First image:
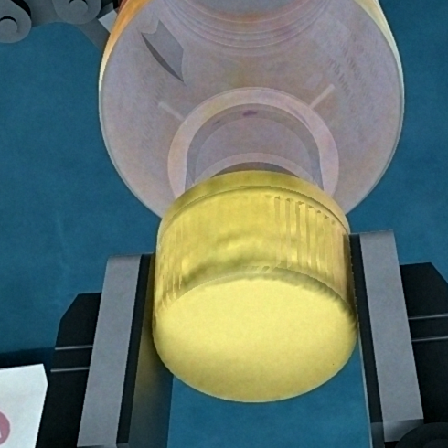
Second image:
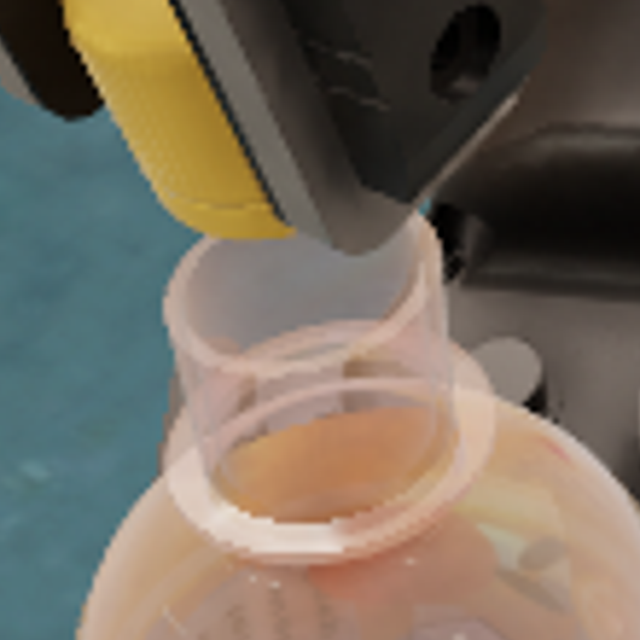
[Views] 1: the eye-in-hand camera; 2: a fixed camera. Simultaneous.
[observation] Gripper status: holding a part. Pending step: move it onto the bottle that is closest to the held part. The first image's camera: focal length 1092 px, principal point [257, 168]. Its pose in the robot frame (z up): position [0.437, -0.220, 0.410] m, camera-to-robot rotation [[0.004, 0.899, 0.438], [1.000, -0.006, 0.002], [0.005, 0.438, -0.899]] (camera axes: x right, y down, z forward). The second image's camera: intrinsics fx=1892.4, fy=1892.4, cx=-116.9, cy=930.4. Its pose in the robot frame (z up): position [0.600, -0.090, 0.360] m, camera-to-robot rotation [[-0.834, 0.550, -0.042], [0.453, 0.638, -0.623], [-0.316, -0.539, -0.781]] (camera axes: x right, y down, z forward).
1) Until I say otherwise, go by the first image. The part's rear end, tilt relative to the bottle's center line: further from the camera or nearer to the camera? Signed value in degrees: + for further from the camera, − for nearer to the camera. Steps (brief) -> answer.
Leading end at [254, 244]
20 mm back along its center line: [255, 341]
If it were straight, that would be at [254, 314]
The difference has a component of 28.5 px further from the camera
At about 5.84 px/mm, that's 28.5 / 5.84 = 4.9 mm
Its rear end leans asin(4.9 / 20) = 14° that way, so its leading end points nearer to the camera
Answer: 14
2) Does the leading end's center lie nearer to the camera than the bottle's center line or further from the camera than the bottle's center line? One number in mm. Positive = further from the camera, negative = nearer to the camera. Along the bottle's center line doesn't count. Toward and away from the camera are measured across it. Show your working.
The first image: leading end at [254, 244], bottle at [254, 218]
The second image: leading end at [314, 92], bottle at [299, 278]
Let g be the gap along the axis, d the offset away from the first image's camera, and s the offset to the right in the first image
s ≈ -0.1 mm
In the first image it looks 4.1 mm out along the axis: 0.48 g + 0.88 d = 4.1
In the second image it looks 14.6 mm out along the axis: 0.79 g - 0.3 d - 0.54 s = 14.6
Solving: g = 16.7 mm, d = -4.5 mm
Answer: -4.5
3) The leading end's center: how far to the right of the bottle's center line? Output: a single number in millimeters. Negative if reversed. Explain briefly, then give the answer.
Leading end at [254, 244], bottle at [254, 218]
Gap along the axis ≈ 16.7 mm
Pushed straight on, it lands at [254, 195]
Its miss has a component of 0.5 px to the left
Scale that way ≈ 5.79 px/mm
Offset = 0.5 / 5.79 = 0.1 mm
Answer: -0.1
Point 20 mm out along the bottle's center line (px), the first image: [254, 279]
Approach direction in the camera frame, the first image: [0.00, -0.44, 0.90]
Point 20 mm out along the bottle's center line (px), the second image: [265, 86]
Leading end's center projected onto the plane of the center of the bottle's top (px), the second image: [339, 251]
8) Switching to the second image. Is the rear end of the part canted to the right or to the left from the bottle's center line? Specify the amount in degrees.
12 deg left
